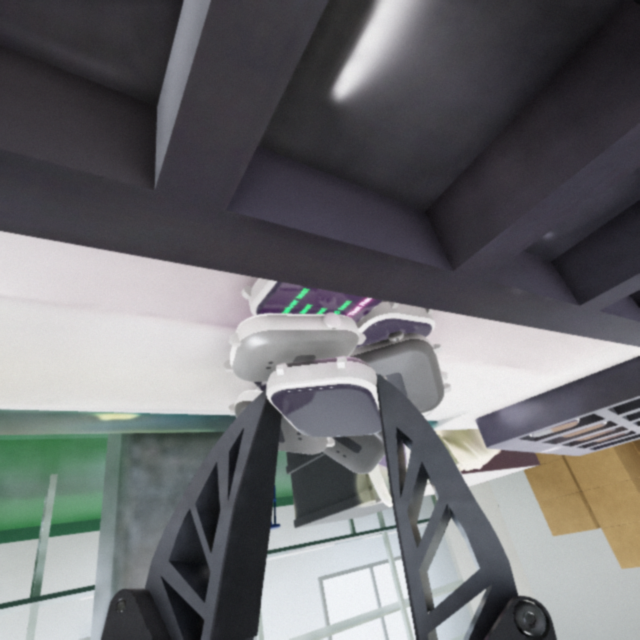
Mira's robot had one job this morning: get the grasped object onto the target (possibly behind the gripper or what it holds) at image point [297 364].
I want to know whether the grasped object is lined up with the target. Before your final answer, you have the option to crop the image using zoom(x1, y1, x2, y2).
zoom(190, 230, 460, 500)
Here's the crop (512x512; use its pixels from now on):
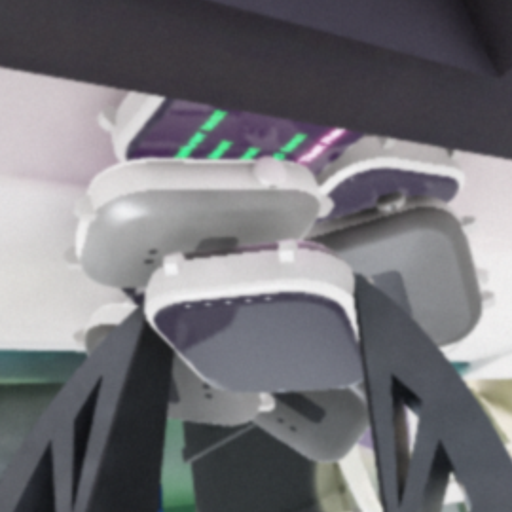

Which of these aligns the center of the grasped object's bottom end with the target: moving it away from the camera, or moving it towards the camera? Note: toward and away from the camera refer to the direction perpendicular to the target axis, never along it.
Towards

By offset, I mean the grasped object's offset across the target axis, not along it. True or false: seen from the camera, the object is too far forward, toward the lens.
False

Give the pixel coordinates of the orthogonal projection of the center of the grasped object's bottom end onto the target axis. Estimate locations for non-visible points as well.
[211, 300]

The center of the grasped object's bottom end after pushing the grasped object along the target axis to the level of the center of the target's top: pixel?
[259, 249]

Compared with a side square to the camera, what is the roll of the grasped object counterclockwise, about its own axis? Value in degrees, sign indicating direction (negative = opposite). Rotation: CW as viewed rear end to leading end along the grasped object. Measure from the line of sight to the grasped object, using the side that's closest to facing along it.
16.6

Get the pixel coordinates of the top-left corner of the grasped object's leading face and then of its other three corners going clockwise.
[147, 250], [332, 228], [373, 330], [222, 342]

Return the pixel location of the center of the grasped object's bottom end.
[269, 293]

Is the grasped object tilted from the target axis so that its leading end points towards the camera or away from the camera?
Away

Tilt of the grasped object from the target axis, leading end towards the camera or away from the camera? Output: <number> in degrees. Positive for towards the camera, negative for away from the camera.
-5.8

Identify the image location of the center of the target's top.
[203, 255]

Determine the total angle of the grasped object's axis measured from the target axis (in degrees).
14.7°
